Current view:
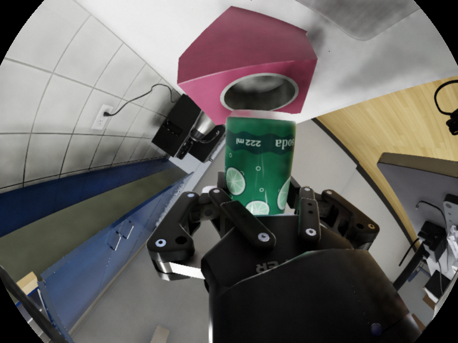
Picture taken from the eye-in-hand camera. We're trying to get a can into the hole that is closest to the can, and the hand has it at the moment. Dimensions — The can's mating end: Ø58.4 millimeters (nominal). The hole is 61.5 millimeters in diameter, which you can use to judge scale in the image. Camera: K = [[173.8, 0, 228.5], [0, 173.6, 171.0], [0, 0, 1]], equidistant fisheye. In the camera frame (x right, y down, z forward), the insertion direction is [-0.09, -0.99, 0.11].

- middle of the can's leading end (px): x=261, y=111
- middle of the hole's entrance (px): x=260, y=96
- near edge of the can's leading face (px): x=258, y=109
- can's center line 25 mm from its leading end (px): x=260, y=140
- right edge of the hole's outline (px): x=295, y=92
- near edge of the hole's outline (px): x=256, y=76
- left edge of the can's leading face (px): x=232, y=109
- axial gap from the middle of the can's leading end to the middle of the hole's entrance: 14 mm
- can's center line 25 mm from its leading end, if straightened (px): x=266, y=139
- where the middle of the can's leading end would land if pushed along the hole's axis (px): x=259, y=96
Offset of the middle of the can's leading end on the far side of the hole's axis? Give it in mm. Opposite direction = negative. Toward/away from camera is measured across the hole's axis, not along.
-1
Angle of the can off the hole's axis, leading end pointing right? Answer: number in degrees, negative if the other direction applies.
+12
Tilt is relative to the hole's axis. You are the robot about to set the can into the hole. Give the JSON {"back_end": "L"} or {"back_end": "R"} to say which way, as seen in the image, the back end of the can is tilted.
{"back_end": "L"}
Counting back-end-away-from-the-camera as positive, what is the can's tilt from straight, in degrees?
23 degrees
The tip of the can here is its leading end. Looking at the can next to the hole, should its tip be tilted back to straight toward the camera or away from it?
Its tip should be tilted back away from the camera.
